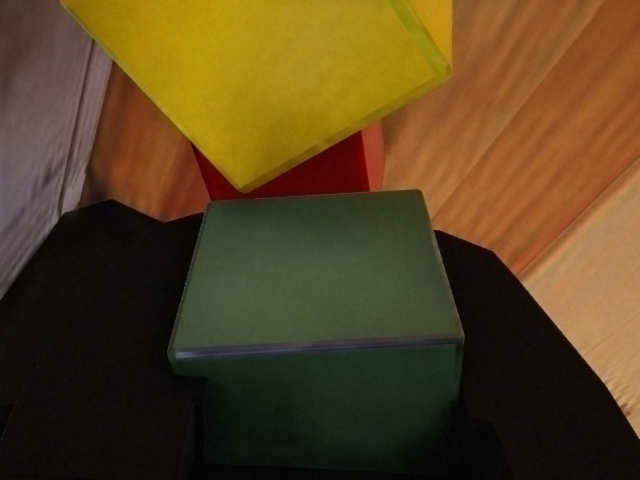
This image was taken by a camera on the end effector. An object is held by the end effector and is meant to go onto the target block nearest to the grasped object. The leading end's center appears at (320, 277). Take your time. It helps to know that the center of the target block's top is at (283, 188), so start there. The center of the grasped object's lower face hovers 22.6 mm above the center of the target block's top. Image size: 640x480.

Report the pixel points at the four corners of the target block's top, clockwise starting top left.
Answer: (180, 122), (356, 107), (376, 247), (226, 252)

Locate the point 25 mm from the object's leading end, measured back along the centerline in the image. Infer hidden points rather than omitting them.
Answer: (322, 414)

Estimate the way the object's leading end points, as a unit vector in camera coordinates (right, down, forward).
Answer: [-0.01, -0.58, 0.81]

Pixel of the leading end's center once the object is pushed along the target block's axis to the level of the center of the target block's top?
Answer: (339, 187)

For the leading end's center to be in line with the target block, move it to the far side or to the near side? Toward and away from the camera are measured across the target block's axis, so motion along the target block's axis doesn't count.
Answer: far side

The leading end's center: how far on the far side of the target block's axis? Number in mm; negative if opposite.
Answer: -3.3

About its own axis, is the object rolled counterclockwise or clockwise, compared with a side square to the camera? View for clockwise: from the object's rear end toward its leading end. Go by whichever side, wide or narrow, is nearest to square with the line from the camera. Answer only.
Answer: counterclockwise

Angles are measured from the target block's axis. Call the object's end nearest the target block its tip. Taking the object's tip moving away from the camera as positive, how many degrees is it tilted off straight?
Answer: 7°

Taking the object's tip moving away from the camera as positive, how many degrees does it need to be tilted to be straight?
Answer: -7°

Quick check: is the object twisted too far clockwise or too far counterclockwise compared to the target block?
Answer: clockwise

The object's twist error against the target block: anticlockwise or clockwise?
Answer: The twist error is clockwise.

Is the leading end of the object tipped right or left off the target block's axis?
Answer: left

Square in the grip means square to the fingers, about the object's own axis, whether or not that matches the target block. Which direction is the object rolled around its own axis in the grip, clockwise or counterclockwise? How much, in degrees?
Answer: counterclockwise, 10 degrees

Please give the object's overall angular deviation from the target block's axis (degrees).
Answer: 10 degrees

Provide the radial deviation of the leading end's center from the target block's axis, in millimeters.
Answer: 10.0 mm
